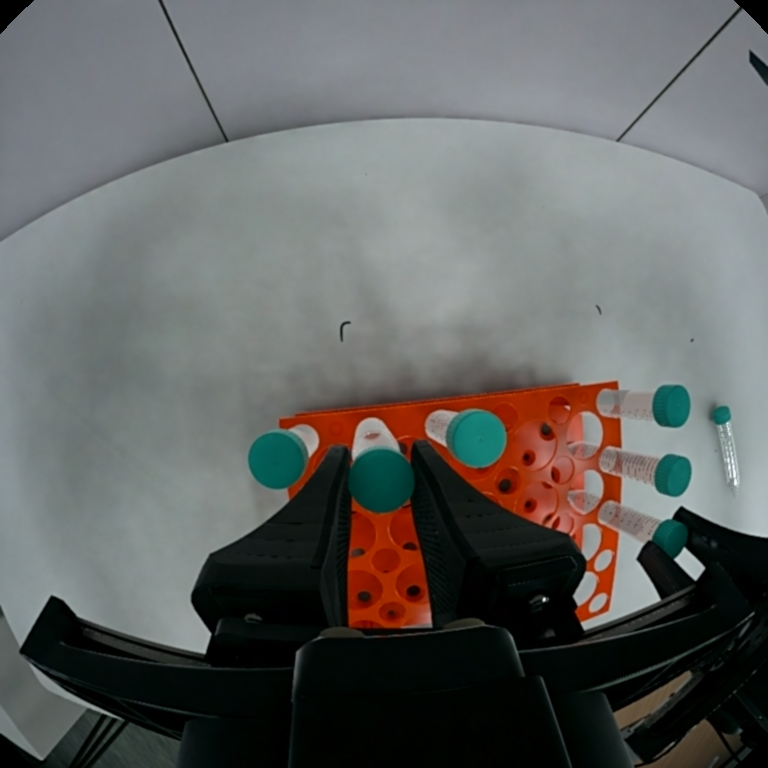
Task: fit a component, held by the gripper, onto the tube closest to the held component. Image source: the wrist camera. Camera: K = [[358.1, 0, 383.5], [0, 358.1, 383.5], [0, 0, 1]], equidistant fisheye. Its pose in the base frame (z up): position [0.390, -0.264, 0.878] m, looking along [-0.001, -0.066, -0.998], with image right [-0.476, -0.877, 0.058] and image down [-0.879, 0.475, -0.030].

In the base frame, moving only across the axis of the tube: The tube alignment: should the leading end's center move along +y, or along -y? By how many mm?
-y, 2.3 mm
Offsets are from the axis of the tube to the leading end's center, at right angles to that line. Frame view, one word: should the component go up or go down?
up
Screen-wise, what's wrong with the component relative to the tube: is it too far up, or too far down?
It's too far down on the screen.
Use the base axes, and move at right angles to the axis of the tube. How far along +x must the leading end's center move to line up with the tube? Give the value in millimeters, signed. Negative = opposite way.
7.2
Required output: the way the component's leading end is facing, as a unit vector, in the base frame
[-0.07, 0.02, -1.00]
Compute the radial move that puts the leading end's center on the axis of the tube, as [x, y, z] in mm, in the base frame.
[7.2, -2.3, 0.0]
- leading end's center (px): (380, 476)
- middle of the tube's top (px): (375, 453)
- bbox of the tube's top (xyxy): [352, 429, 399, 476]
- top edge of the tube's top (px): (375, 429)
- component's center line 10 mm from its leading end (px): (381, 481)
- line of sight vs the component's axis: 9°
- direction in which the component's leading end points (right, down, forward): [-0.04, 0.10, 0.99]
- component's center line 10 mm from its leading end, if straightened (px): (382, 483)
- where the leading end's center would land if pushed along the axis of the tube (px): (380, 473)
